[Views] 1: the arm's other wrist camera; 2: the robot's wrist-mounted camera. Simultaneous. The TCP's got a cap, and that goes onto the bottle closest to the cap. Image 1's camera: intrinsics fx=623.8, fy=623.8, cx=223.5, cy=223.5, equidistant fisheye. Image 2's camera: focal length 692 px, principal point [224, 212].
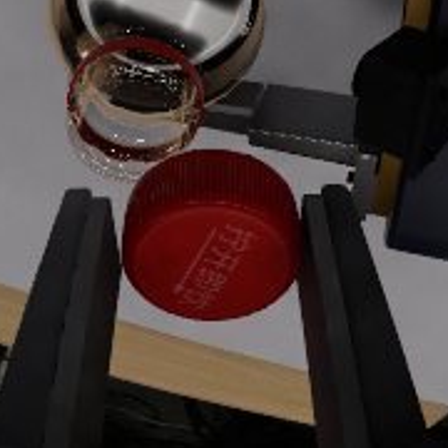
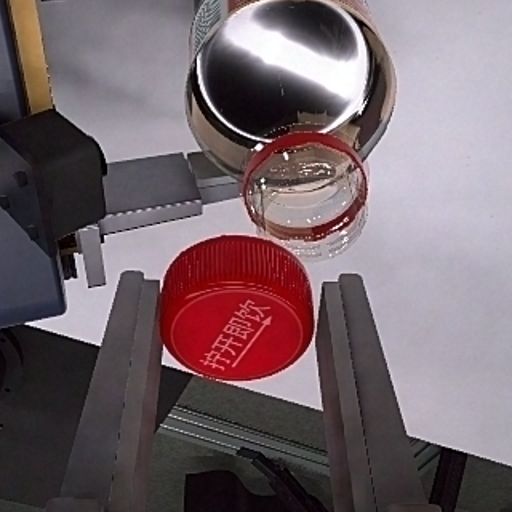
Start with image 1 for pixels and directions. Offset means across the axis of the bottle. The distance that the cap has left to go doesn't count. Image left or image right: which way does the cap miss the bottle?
Image right

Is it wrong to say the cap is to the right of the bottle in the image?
No

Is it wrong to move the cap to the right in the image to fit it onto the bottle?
Yes
